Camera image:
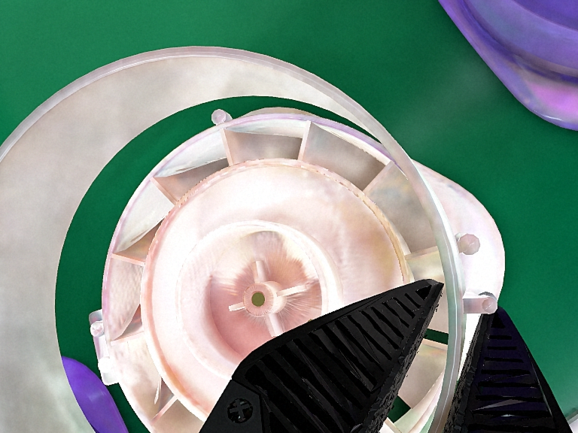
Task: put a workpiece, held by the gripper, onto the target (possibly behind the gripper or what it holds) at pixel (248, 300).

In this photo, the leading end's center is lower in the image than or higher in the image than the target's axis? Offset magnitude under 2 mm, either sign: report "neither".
neither

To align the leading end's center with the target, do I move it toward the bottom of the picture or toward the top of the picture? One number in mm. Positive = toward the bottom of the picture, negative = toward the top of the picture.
0.3

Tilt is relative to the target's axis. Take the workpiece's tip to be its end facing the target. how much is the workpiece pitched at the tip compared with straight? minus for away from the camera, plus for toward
-3°

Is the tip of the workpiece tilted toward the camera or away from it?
away

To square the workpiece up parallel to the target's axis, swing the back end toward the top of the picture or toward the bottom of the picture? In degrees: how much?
Up, 1°

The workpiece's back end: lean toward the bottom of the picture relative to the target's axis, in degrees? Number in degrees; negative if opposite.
1

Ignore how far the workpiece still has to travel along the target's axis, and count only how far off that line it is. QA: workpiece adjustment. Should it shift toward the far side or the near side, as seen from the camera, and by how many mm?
Far side, 0.7 mm

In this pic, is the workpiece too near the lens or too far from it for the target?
Too near

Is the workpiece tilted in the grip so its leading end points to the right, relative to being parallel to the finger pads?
No

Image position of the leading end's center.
(242, 300)

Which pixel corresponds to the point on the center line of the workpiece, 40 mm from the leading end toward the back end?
(190, 310)

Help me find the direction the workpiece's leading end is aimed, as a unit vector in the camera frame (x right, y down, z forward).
[0.21, 0.08, 0.97]

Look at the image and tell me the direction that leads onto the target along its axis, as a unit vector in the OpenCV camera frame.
[0.27, 0.09, 0.96]

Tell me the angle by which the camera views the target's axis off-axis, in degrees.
20°

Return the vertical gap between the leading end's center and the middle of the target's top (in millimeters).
7.0 mm

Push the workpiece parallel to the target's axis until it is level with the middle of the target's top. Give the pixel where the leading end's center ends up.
(250, 299)
